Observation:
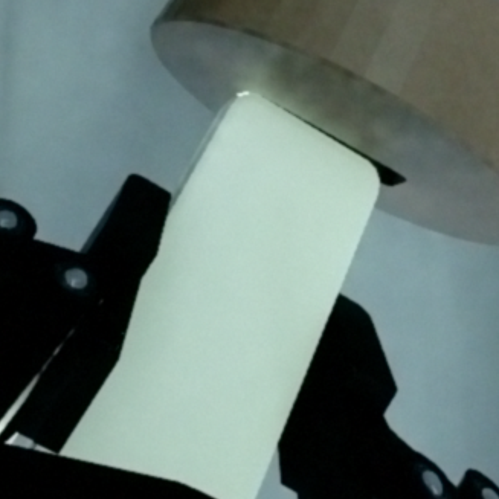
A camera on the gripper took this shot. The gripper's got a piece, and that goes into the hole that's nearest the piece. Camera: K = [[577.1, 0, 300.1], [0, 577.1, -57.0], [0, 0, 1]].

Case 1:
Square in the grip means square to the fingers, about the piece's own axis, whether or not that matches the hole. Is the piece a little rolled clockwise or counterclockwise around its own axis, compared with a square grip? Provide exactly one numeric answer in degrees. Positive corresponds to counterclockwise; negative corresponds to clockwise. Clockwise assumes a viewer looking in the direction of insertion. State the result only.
3
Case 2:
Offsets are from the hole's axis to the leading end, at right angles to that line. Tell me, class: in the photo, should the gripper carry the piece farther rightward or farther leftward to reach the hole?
It should carry it farther rightward.
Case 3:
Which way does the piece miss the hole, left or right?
left
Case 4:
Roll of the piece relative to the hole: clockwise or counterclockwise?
Clockwise
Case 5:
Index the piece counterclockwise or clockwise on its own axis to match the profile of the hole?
Counterclockwise
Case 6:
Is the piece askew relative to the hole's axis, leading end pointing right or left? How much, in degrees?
0°
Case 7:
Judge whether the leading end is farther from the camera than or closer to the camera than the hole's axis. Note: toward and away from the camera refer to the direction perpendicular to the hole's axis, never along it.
Closer
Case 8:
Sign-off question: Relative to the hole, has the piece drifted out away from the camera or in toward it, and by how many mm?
In toward the camera, 5.0 mm
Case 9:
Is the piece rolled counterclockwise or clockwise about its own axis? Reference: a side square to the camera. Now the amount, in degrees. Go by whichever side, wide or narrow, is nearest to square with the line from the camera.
Clockwise, 12°
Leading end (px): x=306, y=129
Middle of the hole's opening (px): x=323, y=141
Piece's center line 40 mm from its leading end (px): x=186, y=375
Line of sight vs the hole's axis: 77°
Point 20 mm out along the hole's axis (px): x=273, y=248
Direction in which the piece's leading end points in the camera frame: [0.45, -0.76, 0.47]
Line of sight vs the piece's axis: 77°
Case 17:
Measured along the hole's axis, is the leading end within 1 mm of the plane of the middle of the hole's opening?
Yes
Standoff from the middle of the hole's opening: 0.8 mm
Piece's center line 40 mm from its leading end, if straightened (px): x=185, y=375
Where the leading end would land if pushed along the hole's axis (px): x=309, y=125
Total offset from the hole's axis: 6.2 mm
